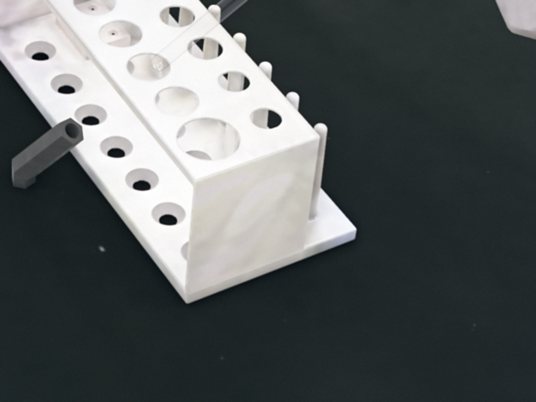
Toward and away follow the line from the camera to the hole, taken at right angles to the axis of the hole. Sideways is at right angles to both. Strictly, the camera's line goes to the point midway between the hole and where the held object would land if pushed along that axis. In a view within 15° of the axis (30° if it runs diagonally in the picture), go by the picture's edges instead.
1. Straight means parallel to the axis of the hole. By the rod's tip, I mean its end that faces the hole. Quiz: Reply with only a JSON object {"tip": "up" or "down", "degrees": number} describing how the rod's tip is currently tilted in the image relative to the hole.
{"tip": "down", "degrees": 2}
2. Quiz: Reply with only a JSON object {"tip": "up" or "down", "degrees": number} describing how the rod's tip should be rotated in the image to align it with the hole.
{"tip": "up", "degrees": 2}
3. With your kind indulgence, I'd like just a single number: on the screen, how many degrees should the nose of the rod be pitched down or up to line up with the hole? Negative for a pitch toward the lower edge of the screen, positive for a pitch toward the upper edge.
+2°
